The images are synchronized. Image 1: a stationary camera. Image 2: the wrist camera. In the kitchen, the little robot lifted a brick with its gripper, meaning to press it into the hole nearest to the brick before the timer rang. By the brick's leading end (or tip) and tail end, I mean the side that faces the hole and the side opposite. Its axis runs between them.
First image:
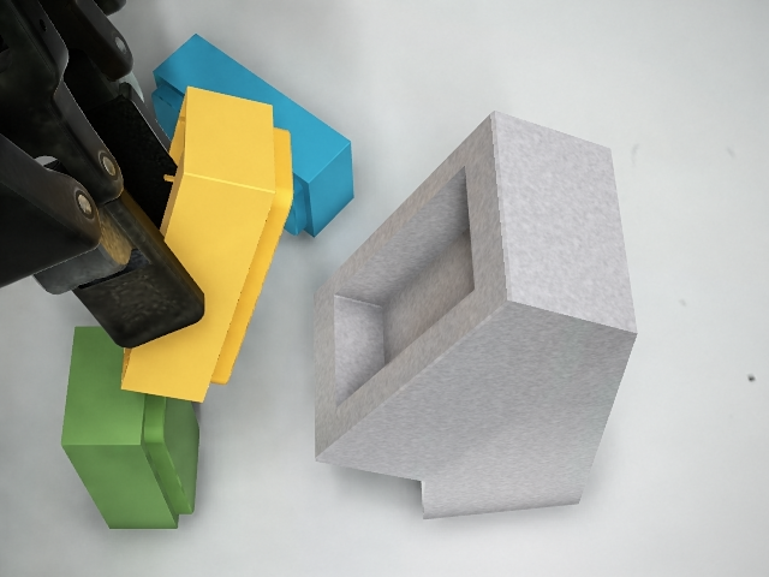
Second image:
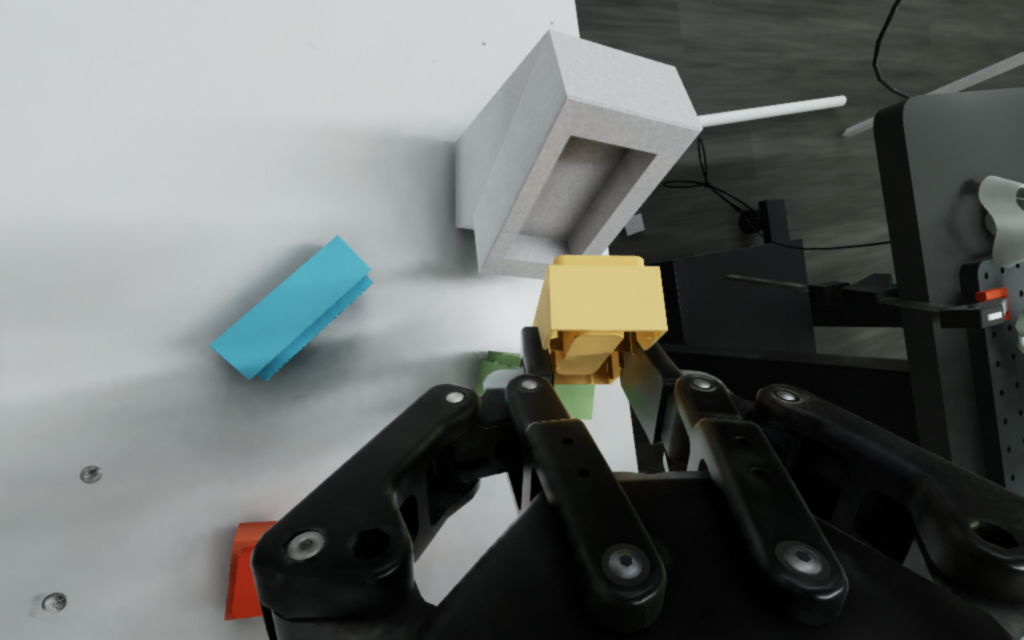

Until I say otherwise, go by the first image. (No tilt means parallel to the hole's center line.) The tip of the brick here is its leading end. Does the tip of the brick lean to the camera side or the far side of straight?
It leans to the camera side, by 10°.
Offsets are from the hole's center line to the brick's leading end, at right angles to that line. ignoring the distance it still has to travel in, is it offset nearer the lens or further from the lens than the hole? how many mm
further from the lens, 3.6 mm
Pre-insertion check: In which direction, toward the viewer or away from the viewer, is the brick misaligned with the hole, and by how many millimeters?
Away from the viewer, 3.6 mm
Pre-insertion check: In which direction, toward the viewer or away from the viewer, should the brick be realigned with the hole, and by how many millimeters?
Toward the viewer, 3.6 mm
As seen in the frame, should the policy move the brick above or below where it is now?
Above
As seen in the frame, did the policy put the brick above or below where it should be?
Below
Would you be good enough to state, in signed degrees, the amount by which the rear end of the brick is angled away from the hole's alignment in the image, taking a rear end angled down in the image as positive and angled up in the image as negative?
+3°
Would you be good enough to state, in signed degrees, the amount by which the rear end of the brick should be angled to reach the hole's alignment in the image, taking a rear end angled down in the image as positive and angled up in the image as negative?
-3°
